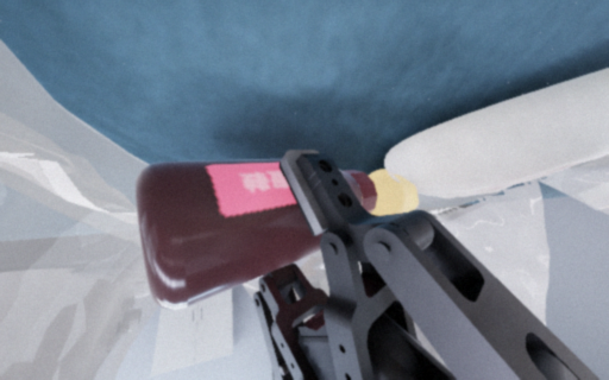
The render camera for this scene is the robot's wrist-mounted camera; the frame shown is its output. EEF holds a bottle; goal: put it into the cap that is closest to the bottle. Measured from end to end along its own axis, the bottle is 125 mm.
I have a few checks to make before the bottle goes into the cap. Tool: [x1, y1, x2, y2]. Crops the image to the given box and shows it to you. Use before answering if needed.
[160, 10, 470, 320]
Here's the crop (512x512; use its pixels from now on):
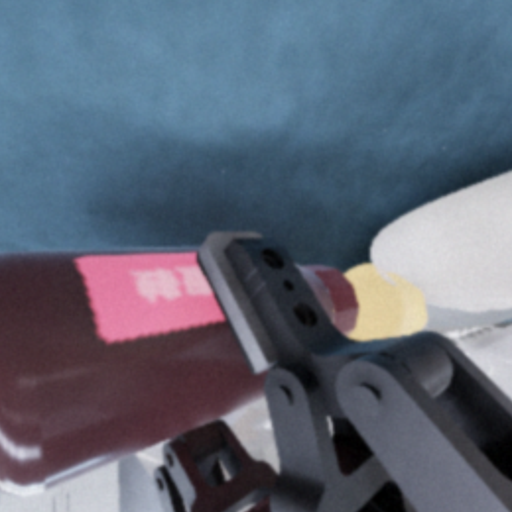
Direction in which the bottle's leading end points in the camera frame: [0.78, -0.12, 0.62]
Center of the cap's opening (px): (361, 308)

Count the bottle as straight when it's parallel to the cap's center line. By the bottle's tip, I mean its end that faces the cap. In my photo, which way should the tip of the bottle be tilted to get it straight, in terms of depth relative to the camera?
Toward the camera

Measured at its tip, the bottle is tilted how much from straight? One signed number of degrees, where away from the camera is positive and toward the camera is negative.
+7°
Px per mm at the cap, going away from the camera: 1.8

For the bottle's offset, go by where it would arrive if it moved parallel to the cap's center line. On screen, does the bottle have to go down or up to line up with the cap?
Up

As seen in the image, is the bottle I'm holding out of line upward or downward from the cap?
downward
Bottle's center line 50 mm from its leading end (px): (236, 323)
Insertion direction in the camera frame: [0.83, 0.13, 0.54]

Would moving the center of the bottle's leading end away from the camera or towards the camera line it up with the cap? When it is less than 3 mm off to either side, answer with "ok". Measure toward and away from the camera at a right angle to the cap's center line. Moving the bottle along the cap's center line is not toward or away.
Towards

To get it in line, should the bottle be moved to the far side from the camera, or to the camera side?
To the camera side, 7 mm.

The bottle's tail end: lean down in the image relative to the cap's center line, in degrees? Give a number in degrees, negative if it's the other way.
13

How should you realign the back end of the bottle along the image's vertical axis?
Tilt it up
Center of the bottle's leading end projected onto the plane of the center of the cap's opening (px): (348, 309)
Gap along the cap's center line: 19 mm
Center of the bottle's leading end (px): (322, 305)
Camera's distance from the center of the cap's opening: 16.4 cm
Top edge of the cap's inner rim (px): (369, 267)
